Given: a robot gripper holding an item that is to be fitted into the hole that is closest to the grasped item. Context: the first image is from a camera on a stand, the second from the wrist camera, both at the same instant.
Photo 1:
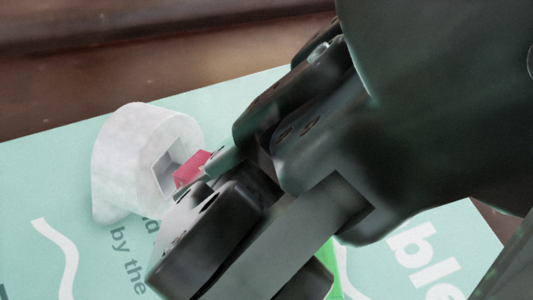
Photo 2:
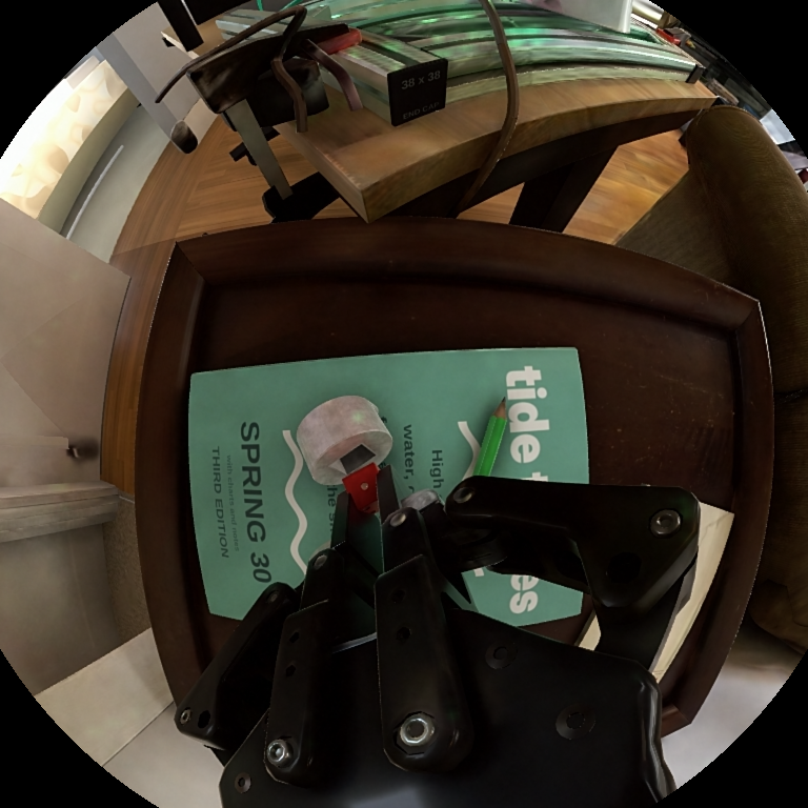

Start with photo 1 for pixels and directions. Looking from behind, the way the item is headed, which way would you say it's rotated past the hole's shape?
Clockwise.
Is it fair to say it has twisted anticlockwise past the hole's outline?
No
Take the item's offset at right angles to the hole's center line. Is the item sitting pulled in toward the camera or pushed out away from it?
Pushed out away from the camera, 2 mm.
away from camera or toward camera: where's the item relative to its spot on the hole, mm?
away from camera, 2 mm
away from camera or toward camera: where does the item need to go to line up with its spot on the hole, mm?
toward camera, 2 mm
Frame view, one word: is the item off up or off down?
down
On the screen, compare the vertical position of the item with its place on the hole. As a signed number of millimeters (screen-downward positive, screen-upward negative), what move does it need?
-1 mm
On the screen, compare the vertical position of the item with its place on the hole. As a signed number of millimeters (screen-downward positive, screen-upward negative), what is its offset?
+1 mm
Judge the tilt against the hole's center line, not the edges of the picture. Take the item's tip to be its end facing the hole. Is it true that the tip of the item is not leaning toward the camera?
Yes
